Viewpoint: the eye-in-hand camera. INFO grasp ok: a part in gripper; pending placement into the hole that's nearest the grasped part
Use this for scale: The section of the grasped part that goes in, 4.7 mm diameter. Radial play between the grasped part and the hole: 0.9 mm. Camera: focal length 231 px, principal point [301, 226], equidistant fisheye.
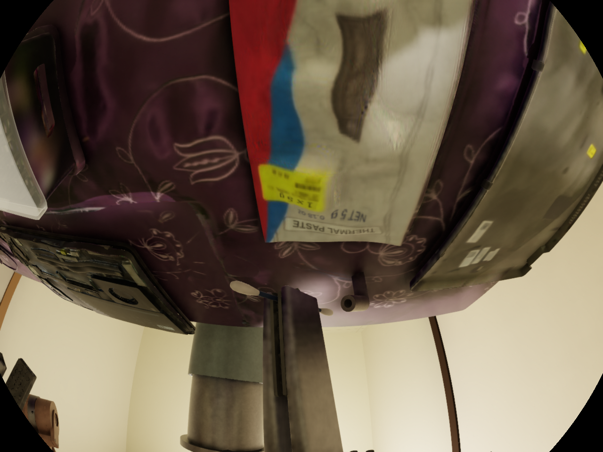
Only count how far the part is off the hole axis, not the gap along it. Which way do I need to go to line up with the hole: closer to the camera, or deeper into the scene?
Closer to the camera.
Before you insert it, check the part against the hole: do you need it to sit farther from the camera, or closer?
Closer
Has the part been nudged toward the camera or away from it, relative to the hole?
Away from it
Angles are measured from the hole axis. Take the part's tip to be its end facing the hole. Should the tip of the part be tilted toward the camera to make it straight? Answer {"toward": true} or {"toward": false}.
{"toward": true}
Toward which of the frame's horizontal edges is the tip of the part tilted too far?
Toward the bottom edge
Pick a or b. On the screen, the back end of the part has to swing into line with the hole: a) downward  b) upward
a
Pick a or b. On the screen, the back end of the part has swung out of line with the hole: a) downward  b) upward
b
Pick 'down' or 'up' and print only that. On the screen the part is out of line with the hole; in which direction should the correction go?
up
